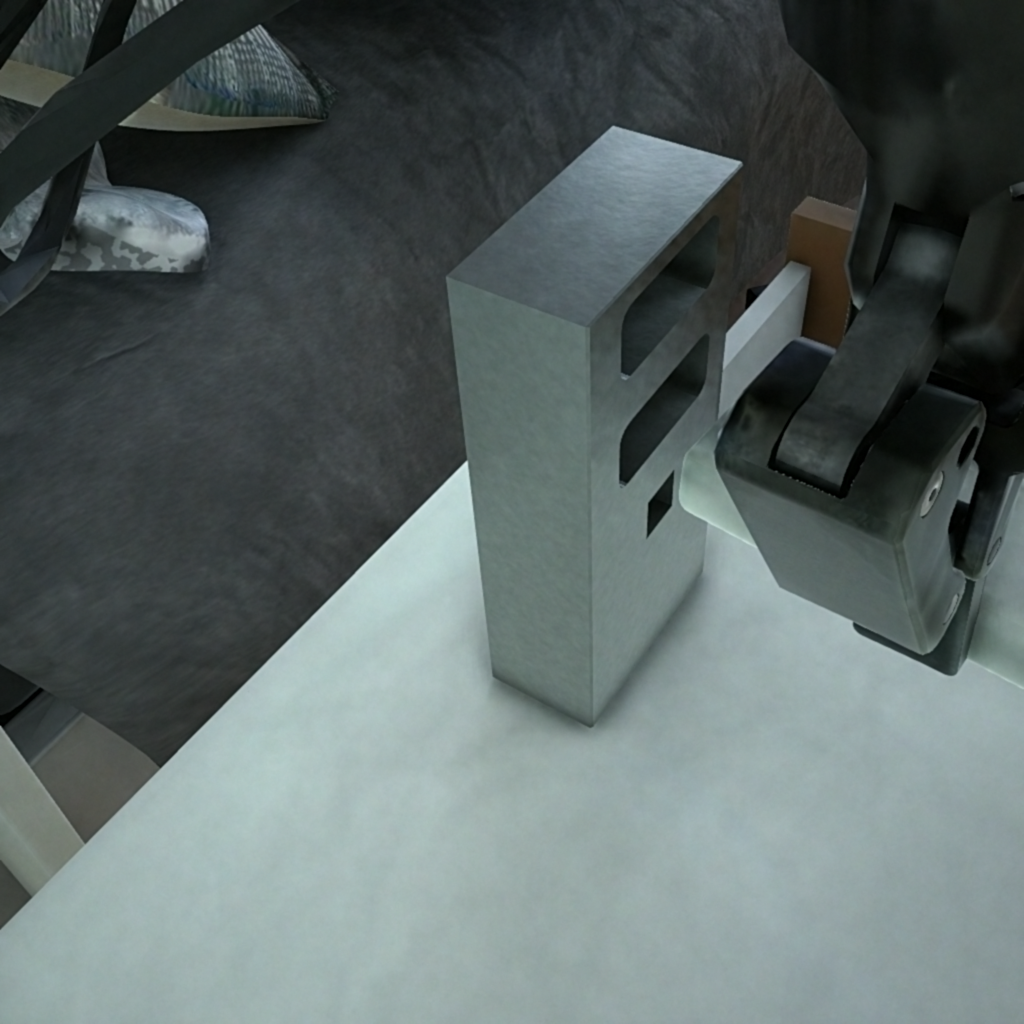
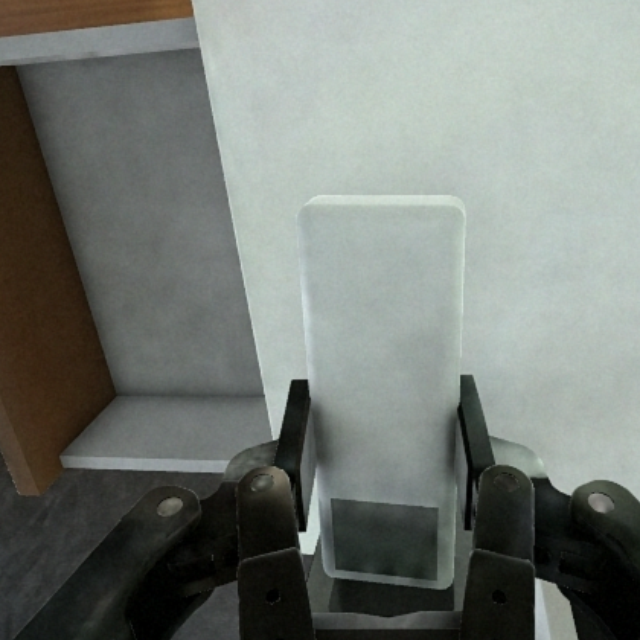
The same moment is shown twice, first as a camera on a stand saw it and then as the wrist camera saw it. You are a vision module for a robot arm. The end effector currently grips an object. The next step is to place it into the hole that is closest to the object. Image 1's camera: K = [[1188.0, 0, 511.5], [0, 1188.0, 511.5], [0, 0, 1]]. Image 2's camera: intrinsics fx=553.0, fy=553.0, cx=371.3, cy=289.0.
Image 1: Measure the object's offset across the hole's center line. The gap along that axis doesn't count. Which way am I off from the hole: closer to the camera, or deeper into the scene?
Closer to the camera.
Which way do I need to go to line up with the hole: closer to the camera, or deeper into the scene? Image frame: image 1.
Deeper into the scene.
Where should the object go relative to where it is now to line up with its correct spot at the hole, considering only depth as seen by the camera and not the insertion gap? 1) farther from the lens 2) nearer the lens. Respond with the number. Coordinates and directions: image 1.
1
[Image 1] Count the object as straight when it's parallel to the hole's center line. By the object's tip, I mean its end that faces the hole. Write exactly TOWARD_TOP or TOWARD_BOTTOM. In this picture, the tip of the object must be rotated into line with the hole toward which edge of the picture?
TOWARD_BOTTOM
